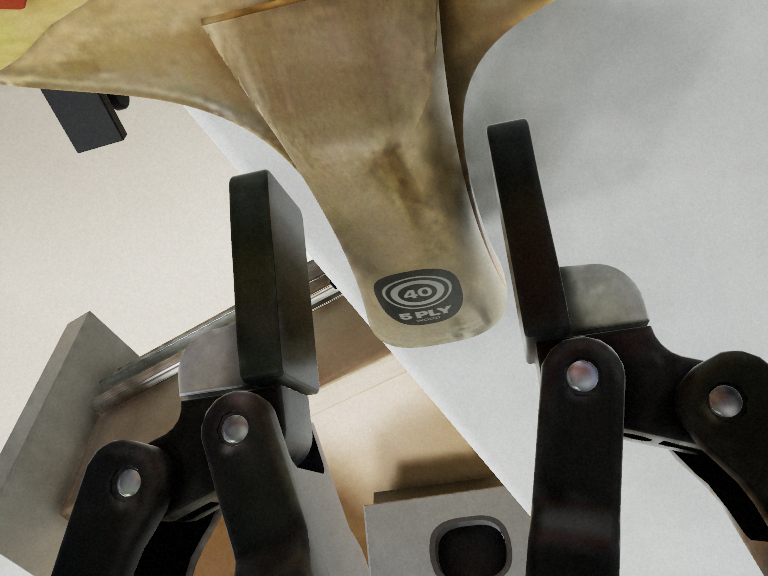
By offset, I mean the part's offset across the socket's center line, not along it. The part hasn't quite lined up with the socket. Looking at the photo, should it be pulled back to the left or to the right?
It should be pulled back to the left.
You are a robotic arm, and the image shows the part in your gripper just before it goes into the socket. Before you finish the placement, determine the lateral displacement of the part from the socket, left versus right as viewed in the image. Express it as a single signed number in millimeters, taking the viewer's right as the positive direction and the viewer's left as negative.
+13.0 mm
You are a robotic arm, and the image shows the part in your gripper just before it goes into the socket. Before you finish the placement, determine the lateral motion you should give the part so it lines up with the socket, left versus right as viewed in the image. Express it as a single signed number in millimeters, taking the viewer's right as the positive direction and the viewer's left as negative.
-13.0 mm
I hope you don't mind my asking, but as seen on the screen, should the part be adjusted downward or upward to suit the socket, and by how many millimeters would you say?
Downward, 24.9 mm
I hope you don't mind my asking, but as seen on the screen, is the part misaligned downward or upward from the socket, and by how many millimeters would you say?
Upward, 24.9 mm
